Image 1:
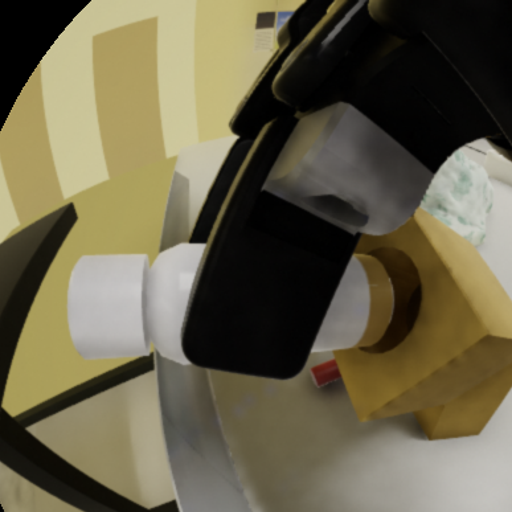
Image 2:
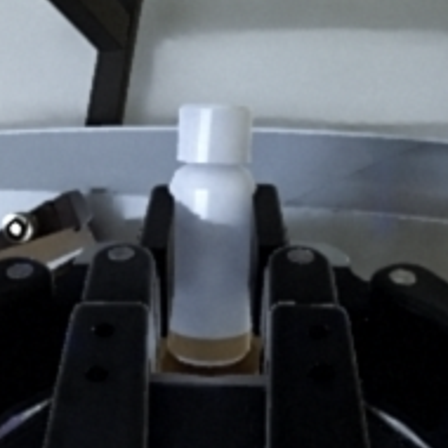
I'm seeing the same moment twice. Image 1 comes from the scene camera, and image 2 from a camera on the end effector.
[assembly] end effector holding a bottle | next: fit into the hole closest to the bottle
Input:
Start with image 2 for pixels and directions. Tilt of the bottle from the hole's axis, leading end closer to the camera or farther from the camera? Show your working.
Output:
If it were straight, the bottle would be seen about 57° from end-on
It's seen about 69° from end-on
Its rear end leans 69 - 57 = 12° farther from the camera, so its leading end points closer to the camera
=> closer

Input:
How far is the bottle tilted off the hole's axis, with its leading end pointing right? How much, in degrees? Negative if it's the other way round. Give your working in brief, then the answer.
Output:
Leading end at (208, 352)
50 mm back along its center line: (214, 159)
If it were straight, that would be at (189, 166)
The difference has a component of 26.6 px right
At about 4.27 px/mm, that's 26.6 / 4.27 = 6.2 mm
Its rear end leans asin(6.2 / 50) = 7° that way, so its leading end points left
=> -7

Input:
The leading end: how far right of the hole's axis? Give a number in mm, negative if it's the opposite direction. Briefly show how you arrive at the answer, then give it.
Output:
Leading end at (208, 352), hole at (210, 361)
Gap along the axis ≈ 2.3 mm
Pushed straight in, it lands at (209, 360)
Its miss has a component of 1.0 px left
Scale that way ≈ 3.8 px/mm
Offset = 1.0 / 3.8 = 0.3 mm
=> -0.3
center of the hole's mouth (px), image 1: (376, 299)
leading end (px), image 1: (369, 300)
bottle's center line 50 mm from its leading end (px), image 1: (143, 305)
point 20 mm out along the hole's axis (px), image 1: (310, 283)
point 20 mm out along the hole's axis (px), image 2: (203, 294)
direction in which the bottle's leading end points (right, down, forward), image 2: [-0.04, 0.96, 0.29]
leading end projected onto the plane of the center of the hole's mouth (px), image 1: (376, 302)

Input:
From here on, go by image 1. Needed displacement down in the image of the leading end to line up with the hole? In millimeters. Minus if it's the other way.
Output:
-0.7

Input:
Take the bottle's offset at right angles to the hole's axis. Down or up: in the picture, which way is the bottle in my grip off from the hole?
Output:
down
